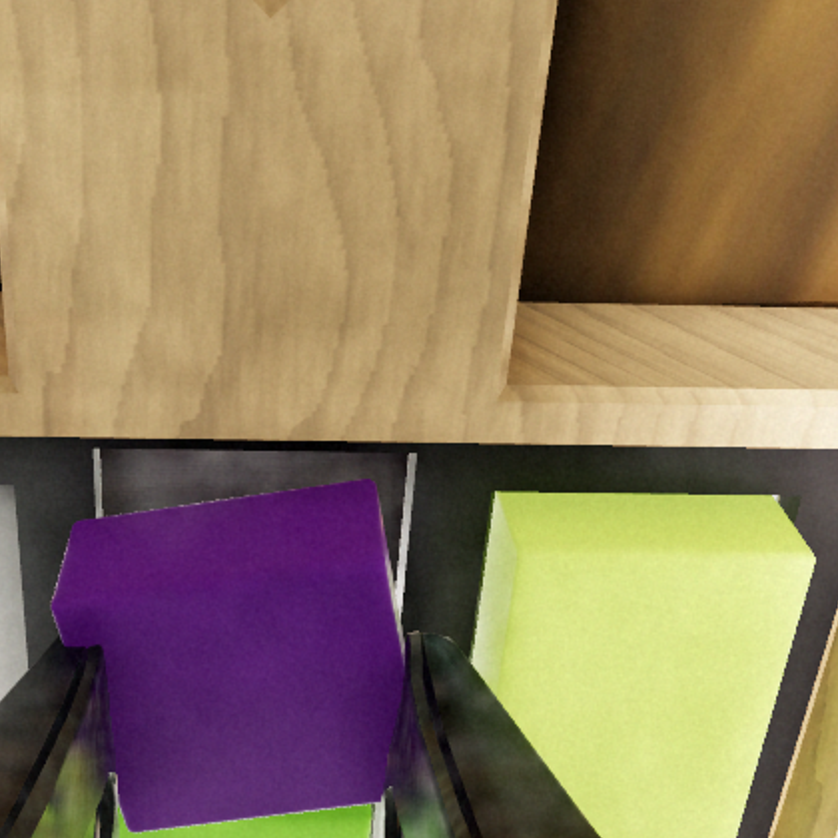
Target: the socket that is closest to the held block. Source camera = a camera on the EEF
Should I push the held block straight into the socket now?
No. Roll the held block 12° clockwise, as seen from its tail end. Then guide it straight in.
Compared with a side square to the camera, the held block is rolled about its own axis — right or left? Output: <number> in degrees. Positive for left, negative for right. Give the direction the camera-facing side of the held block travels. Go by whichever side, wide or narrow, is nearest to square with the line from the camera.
13
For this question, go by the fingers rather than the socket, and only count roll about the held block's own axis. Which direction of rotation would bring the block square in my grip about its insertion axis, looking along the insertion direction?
Clockwise
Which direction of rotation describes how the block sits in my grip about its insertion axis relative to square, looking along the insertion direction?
Counterclockwise
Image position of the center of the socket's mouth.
(252,579)
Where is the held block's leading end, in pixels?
(250,613)
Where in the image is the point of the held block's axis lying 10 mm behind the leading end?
(247,697)
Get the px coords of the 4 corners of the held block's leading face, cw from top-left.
(71,517), (374,473), (415,701), (141,737)
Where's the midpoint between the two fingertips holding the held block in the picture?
(248,693)
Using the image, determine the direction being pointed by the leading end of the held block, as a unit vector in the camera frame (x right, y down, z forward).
[0.00, -0.42, 0.91]
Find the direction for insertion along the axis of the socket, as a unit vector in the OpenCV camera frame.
[-0.03, -0.41, 0.91]
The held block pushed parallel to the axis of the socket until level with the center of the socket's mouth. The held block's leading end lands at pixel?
(250,578)
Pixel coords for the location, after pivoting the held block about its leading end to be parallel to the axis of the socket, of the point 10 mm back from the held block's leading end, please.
(250,697)
